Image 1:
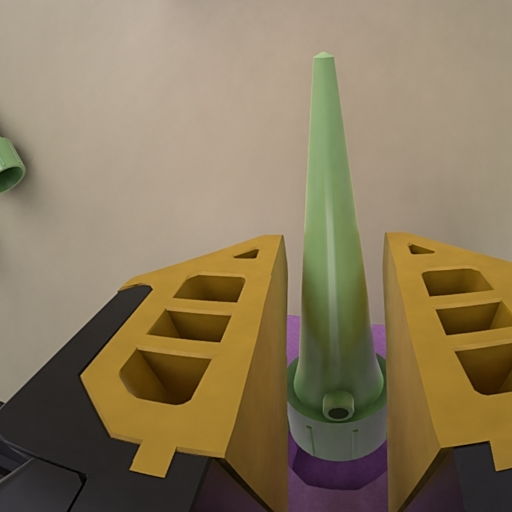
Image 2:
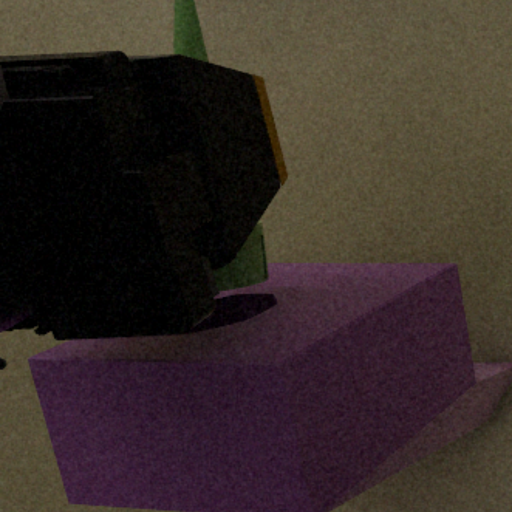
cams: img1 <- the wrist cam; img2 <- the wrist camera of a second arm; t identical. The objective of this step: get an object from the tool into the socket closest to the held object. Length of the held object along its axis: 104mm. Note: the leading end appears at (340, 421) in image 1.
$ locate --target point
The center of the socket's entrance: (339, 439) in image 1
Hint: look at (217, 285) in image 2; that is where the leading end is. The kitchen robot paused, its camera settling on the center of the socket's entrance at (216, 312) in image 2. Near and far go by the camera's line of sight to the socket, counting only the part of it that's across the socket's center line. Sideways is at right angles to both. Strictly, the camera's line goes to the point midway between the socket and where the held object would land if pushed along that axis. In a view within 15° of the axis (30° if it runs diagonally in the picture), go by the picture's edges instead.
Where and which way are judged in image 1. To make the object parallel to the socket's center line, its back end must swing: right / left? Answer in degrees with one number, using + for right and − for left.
-1
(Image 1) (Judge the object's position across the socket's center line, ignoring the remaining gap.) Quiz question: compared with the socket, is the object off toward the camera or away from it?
Away from it
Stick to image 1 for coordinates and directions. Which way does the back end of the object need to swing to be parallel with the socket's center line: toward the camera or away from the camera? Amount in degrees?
Toward, 8°
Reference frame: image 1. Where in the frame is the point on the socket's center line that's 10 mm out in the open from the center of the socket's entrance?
(339, 426)
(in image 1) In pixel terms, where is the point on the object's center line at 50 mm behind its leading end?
(335, 296)
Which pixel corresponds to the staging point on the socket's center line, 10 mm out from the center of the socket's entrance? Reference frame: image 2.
(209, 284)
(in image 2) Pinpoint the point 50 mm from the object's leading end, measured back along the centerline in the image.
(200, 138)
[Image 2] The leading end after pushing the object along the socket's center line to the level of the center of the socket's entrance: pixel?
(222, 309)
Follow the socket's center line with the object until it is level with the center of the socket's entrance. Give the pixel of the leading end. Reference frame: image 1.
(341, 432)
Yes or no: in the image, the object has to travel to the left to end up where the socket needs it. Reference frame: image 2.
Yes
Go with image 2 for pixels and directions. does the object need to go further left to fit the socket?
yes
